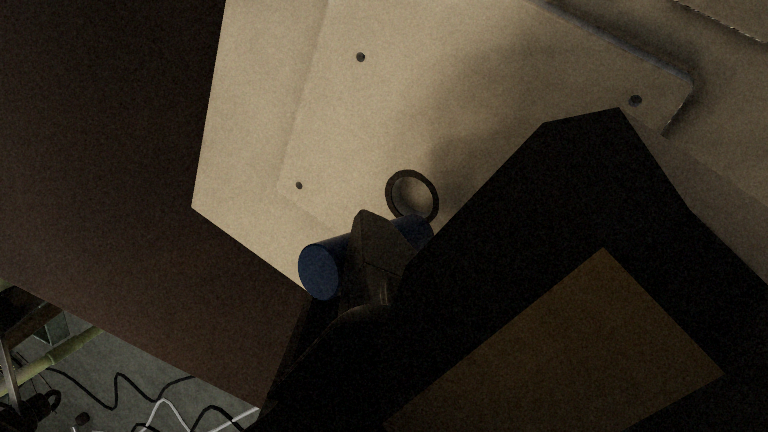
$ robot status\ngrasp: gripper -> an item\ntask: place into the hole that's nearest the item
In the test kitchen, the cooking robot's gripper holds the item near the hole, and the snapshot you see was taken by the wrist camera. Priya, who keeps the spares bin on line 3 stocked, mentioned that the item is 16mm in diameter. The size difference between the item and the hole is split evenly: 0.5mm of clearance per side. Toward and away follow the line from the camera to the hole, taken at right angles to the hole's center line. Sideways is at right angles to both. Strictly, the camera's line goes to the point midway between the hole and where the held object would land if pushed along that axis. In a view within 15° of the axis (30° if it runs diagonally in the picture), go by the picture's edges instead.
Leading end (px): (415, 236)
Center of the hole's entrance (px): (411, 199)
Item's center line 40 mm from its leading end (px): (339, 264)
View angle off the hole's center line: 35°
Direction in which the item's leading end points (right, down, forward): [0.59, -0.17, 0.79]
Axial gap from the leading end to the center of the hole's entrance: 12.7 mm
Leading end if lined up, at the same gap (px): (395, 212)
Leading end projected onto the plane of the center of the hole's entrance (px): (430, 221)
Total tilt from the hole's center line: 14°
